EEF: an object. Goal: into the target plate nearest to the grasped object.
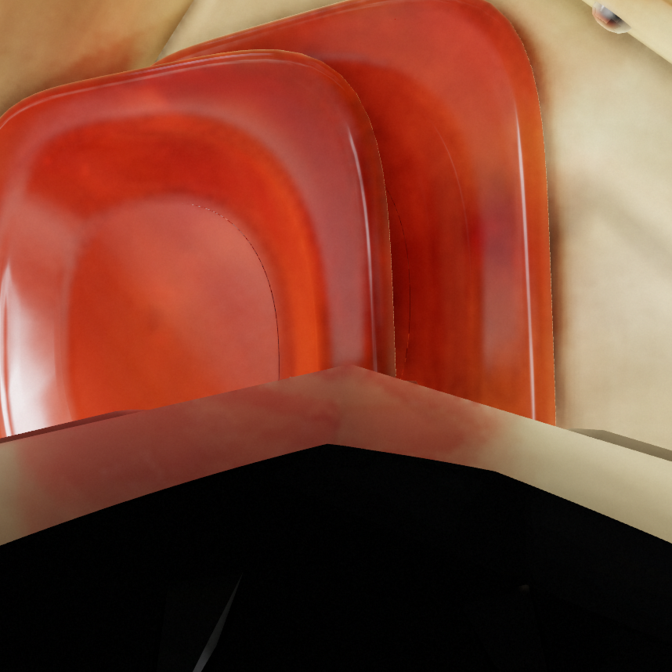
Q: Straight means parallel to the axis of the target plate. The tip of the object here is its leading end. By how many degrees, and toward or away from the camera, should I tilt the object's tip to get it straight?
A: 5 degrees, toward the camera.

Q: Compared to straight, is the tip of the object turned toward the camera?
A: No

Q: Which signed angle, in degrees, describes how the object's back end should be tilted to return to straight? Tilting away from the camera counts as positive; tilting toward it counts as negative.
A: +5°

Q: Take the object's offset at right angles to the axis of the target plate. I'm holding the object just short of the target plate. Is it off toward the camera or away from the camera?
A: It's off away from the camera.

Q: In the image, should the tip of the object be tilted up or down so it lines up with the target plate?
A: down

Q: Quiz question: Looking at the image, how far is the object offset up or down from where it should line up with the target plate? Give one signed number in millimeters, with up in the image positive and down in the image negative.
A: -12.5 mm

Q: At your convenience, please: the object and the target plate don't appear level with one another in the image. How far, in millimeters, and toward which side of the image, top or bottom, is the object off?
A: Toward the bottom, 12.5 mm

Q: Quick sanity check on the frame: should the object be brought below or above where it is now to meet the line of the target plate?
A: Above
